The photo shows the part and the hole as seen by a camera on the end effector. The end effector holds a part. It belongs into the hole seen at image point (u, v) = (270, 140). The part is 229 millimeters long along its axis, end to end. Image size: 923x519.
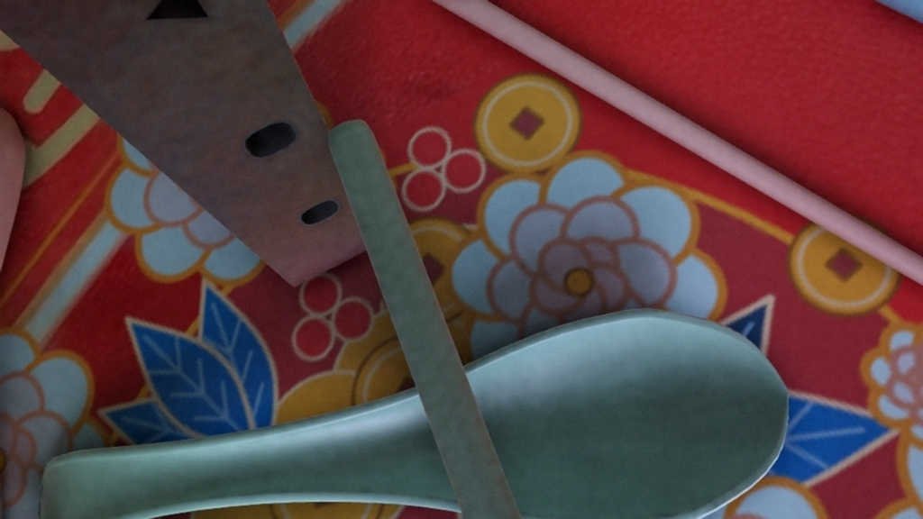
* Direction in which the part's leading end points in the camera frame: [-0.36, -0.90, 0.24]
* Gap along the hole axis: 4 mm
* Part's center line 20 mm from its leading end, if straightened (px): (414, 253)
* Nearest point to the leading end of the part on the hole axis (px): (282, 163)

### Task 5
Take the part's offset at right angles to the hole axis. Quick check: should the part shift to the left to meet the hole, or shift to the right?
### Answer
It should shift to the left.

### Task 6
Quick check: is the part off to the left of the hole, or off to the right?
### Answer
It's off to the right.

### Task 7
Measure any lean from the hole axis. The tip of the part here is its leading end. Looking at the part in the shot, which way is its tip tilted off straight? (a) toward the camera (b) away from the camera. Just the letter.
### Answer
a

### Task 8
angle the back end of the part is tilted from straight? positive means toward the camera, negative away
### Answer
-2.4°

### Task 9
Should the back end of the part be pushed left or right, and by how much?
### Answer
Right, 7.0°

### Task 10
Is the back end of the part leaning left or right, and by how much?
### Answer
Left, 7.0°

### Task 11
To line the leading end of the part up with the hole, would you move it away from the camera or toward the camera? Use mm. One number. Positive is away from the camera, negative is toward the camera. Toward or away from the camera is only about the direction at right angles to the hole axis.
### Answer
1

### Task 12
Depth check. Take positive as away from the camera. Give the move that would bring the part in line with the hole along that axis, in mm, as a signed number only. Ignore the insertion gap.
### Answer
+1
